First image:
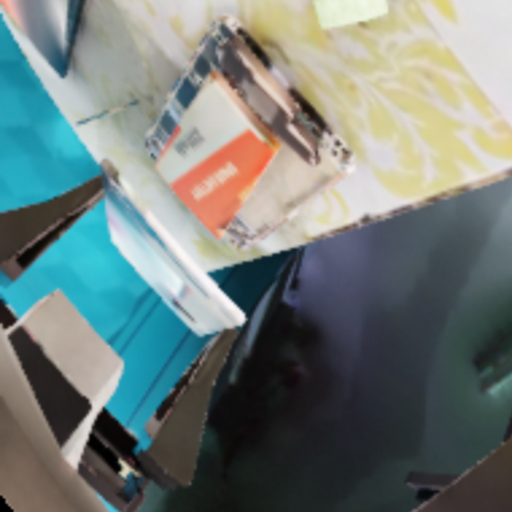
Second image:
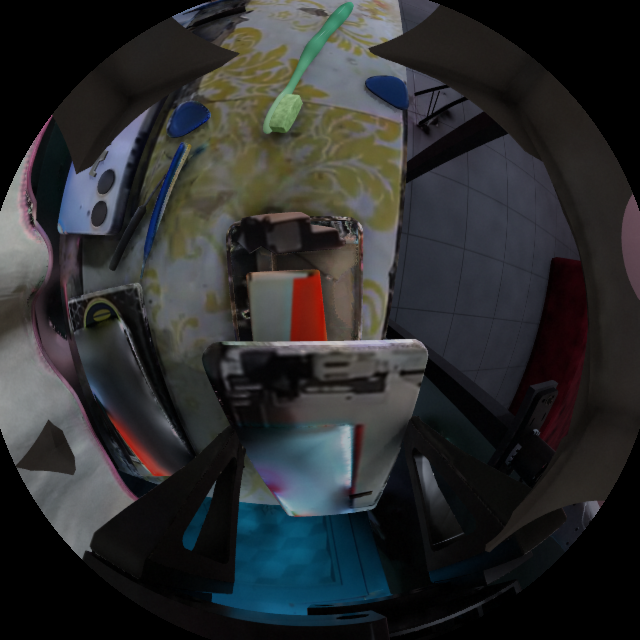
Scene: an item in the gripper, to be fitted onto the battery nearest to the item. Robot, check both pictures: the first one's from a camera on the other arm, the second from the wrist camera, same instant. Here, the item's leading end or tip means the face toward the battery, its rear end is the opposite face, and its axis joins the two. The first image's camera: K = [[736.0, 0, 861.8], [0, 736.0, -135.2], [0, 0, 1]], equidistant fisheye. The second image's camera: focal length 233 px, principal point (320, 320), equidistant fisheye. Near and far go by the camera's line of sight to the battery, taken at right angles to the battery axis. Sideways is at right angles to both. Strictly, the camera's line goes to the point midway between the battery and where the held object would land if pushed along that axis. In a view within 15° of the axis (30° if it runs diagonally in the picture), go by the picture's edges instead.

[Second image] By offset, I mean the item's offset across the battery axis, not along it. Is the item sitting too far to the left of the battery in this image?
No

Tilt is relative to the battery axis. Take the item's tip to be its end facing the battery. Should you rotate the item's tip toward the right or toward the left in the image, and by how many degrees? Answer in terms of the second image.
Toward the left, 3.3°

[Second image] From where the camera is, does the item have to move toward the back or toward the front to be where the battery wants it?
front

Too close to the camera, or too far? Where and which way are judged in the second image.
Too far.

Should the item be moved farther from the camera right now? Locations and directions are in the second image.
No

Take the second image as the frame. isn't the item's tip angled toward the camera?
yes
